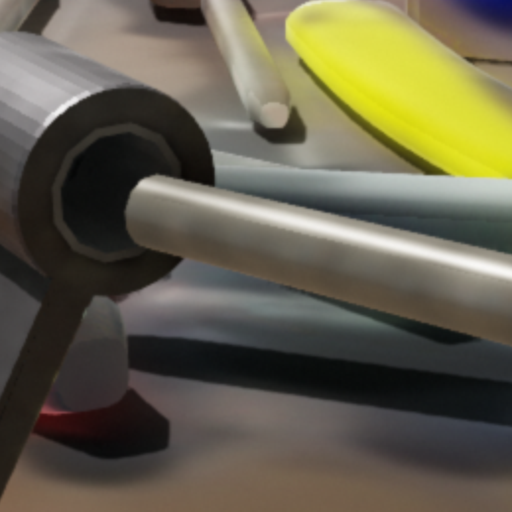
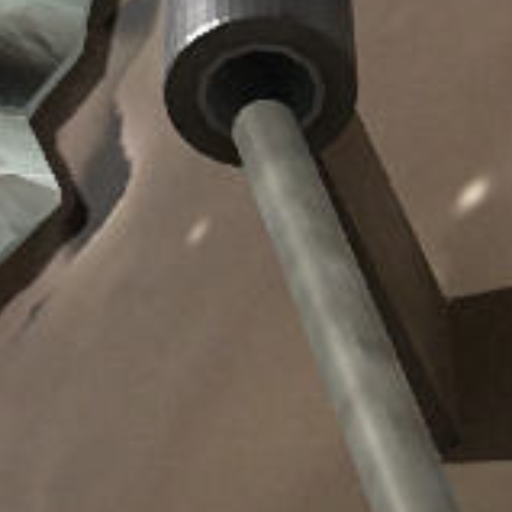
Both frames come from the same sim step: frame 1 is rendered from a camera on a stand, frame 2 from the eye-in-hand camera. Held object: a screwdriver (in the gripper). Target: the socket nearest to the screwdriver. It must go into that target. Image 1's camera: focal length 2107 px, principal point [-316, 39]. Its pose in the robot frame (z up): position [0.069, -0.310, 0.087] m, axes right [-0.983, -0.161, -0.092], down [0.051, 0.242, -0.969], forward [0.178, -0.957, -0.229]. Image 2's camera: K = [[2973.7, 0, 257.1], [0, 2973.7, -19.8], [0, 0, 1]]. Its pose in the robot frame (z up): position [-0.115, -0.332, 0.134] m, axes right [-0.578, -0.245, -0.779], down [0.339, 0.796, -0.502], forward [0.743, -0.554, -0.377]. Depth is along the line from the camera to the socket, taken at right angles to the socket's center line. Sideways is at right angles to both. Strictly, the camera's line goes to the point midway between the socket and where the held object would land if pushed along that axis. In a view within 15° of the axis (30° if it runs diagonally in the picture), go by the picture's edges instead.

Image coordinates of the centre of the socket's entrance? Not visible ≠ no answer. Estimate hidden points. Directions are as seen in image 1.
[117, 192]
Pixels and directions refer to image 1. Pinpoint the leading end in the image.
[152, 211]
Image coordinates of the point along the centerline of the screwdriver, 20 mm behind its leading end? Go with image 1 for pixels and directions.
[381, 268]
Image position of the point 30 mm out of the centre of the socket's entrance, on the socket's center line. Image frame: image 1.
[352, 330]
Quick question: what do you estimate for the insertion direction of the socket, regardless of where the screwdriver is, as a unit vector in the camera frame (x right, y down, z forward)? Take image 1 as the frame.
[-0.26, -0.20, 0.94]
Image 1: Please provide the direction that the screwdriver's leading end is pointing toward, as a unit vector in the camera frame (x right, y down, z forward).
[-0.52, -0.11, 0.85]
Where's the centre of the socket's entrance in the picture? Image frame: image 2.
[260, 94]
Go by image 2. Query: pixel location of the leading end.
[264, 129]
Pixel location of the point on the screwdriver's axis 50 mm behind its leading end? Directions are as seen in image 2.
[391, 445]
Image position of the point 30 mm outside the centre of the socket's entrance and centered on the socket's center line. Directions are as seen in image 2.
[268, 349]
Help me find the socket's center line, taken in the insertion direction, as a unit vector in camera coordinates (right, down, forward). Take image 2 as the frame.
[-0.02, -0.58, 0.81]
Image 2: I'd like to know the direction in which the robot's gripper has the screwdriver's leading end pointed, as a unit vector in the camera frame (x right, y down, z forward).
[-0.16, -0.36, 0.92]
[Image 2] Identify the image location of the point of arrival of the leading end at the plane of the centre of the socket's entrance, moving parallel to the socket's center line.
[263, 92]
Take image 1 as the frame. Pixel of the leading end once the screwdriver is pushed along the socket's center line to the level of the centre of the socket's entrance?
[121, 193]
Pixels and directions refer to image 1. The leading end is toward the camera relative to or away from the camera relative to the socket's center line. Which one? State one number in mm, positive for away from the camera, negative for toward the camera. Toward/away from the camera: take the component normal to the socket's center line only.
0
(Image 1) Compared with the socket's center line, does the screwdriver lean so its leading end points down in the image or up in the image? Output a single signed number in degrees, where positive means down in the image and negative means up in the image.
11.8
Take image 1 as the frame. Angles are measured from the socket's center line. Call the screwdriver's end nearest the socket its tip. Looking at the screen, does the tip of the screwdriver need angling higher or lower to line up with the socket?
Higher
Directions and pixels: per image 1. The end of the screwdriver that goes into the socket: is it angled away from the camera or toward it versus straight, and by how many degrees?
Toward the camera, 11.7°
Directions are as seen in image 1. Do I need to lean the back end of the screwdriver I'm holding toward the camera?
Yes.
